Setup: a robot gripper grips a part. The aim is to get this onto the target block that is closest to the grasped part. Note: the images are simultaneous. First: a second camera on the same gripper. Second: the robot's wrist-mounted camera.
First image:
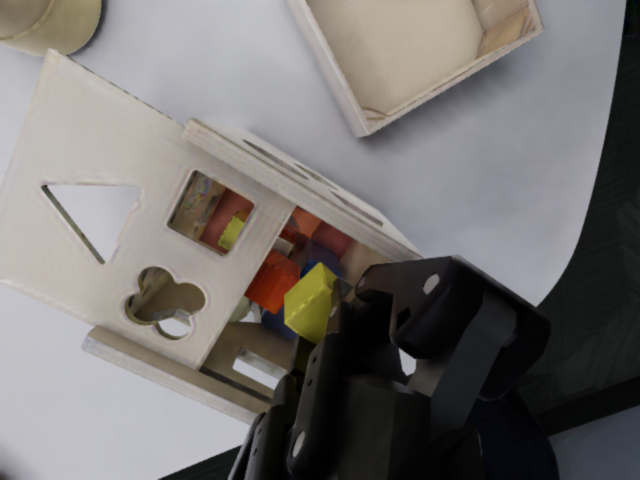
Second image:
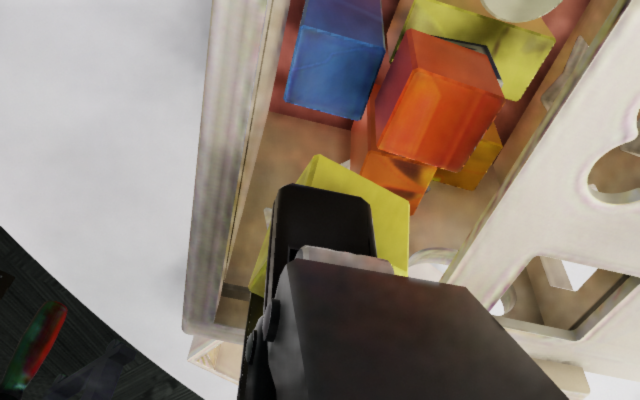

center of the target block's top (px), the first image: (316, 284)
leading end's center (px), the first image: (319, 293)
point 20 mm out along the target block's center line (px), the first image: (316, 296)
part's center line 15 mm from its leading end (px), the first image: (322, 307)
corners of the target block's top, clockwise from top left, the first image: (309, 259), (343, 279), (322, 309), (288, 290)
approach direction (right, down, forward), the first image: [-0.03, -0.28, 0.96]
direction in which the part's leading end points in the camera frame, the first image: [-0.11, -0.34, 0.93]
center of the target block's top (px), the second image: (332, 77)
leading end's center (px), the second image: (337, 211)
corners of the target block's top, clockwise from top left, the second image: (300, 24), (388, 49), (360, 123), (281, 102)
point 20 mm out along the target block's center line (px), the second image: (329, 108)
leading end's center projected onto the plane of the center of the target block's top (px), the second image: (342, 118)
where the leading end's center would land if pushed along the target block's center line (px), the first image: (317, 264)
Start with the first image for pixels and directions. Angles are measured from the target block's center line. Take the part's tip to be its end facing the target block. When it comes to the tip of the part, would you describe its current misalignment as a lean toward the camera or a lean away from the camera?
Toward
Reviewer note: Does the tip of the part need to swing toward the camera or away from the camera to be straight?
The tip needs to swing 4° away from the camera.
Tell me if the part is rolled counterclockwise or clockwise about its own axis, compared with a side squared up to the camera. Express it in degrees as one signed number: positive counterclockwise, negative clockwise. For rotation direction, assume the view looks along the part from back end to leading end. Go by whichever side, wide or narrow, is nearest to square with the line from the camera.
34
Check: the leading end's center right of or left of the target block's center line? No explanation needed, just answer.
right
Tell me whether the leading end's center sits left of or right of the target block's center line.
right
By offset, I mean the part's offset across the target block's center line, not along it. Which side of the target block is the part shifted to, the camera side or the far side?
The camera side, 16.5 mm.
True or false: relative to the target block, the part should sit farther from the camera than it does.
True
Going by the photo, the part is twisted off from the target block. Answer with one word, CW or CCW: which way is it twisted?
CW
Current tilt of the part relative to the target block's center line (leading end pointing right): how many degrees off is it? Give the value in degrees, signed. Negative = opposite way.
-4
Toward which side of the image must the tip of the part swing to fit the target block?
Right
